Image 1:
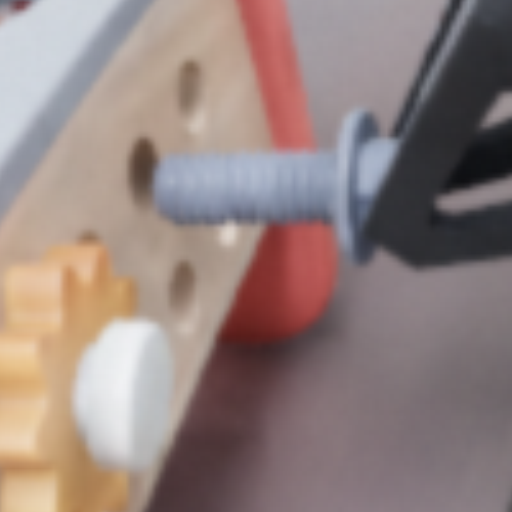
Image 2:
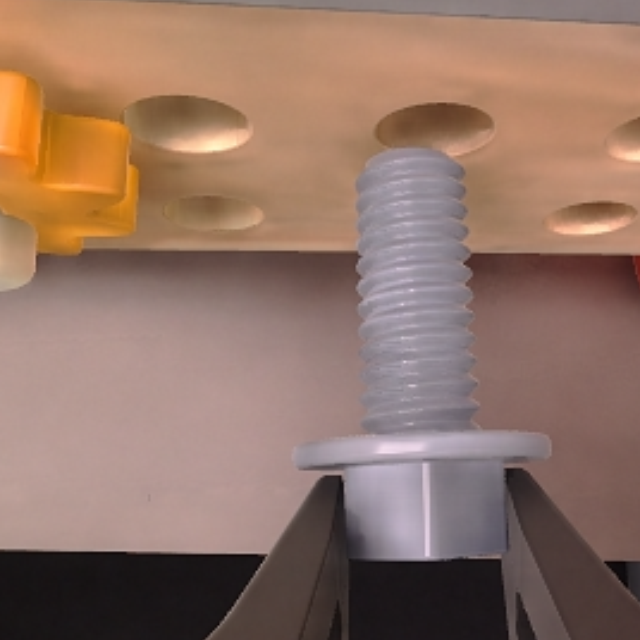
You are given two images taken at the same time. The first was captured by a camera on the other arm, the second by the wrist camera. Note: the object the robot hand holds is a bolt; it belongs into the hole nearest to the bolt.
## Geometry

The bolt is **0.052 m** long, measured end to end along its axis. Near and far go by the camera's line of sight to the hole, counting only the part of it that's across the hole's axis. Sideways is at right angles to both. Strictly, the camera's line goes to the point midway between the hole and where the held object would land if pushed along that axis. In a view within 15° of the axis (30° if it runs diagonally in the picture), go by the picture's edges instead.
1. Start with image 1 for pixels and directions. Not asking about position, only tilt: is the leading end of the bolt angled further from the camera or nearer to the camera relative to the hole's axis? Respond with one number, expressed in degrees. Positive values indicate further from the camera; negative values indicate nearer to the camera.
-2
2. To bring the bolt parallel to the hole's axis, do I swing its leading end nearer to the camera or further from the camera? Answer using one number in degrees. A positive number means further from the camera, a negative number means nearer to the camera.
+2
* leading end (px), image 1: (164, 187)
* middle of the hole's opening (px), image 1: (145, 176)
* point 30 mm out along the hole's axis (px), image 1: (288, 168)
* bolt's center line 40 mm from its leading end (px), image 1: (360, 185)
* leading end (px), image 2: (412, 164)
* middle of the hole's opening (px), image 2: (434, 131)
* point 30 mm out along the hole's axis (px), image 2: (444, 335)
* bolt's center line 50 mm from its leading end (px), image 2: (428, 535)
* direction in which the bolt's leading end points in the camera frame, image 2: [-0.04, -0.95, 0.31]
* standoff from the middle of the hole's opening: 4.8 mm
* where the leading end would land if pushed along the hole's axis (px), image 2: (411, 134)
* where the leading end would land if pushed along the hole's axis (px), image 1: (142, 189)
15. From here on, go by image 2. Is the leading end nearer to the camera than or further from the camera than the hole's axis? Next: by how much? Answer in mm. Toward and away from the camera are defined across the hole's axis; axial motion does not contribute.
further, 0.7 mm
